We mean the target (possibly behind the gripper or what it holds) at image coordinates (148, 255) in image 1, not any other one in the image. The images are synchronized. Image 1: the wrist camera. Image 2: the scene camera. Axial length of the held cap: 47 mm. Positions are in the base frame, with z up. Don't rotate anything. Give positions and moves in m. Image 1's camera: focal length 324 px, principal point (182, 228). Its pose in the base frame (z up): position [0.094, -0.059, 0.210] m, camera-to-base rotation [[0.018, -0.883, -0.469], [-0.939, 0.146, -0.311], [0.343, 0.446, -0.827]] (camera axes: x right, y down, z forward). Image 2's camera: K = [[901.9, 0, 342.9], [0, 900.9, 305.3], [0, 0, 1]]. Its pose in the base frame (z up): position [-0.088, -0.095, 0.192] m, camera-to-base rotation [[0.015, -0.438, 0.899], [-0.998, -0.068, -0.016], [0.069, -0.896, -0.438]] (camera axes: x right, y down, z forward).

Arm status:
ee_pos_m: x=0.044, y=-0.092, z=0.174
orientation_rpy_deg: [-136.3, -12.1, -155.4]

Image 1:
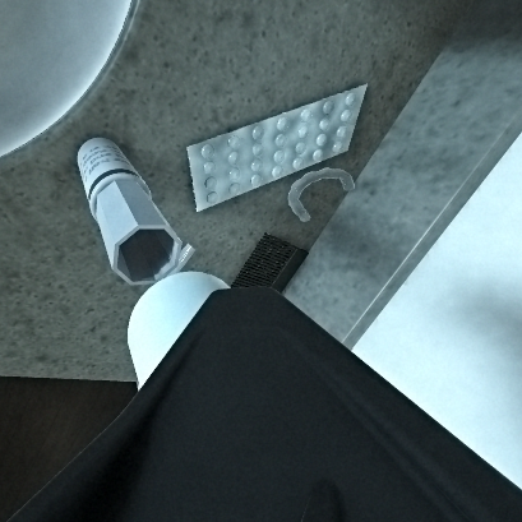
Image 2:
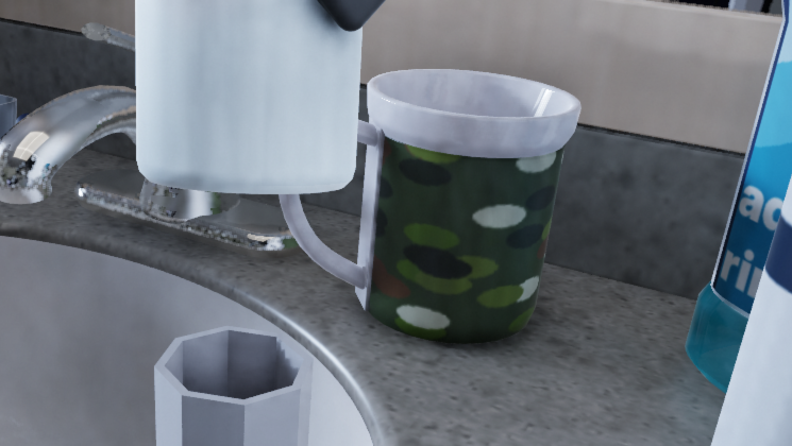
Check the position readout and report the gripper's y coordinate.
-0.092
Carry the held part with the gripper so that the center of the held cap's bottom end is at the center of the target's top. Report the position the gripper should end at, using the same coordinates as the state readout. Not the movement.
x=0.046, y=-0.091, z=0.144
